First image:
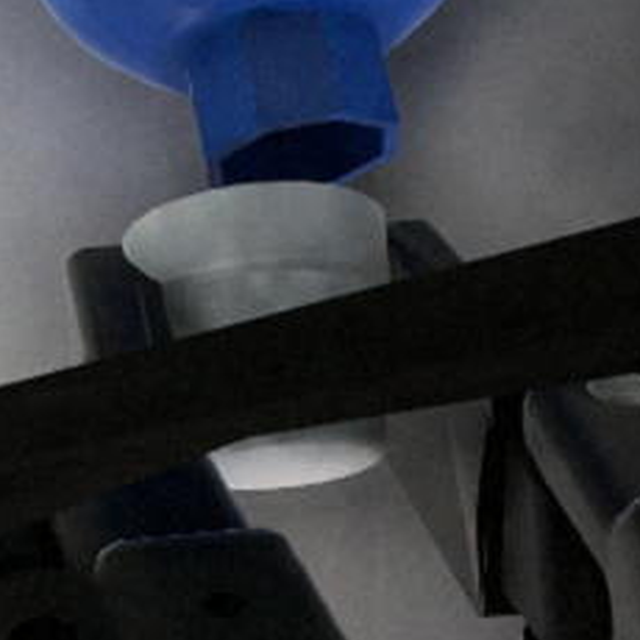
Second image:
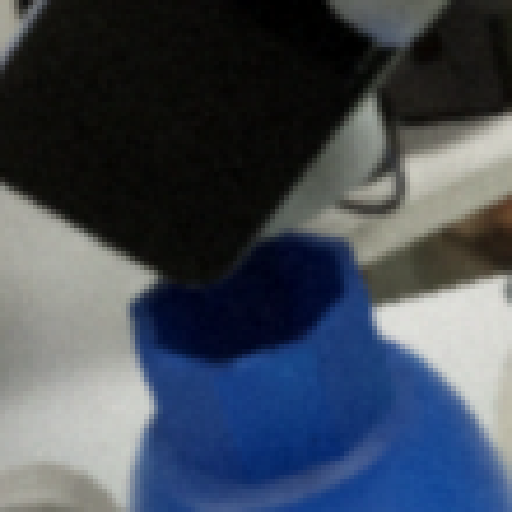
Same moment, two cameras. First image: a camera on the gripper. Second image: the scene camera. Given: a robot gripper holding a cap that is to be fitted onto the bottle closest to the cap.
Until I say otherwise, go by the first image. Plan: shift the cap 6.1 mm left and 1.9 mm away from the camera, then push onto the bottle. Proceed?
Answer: Not yet. That move goes the wrong way. Tilt the cap's back end 3.1 degrees right, pivoting on its leading end. Shift the cap 6.1 mm right and 1.9 mm away from the camera. Then slide it straight on.
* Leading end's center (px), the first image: x=251, y=228
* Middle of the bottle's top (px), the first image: x=301, y=157
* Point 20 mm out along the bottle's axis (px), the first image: x=344, y=350
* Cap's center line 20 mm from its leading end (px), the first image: x=280, y=429
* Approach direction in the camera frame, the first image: [-0.11, -0.92, 0.38]
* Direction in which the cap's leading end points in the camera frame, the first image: [-0.06, -0.93, 0.37]
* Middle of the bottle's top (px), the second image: x=246, y=296
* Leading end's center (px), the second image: x=233, y=180
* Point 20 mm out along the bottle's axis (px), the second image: x=180, y=75
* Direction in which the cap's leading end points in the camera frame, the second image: [0.15, 0.87, 0.47]
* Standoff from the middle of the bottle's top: 6.9 mm
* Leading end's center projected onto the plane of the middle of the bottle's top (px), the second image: x=254, y=251
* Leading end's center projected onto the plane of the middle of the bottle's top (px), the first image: x=237, y=163
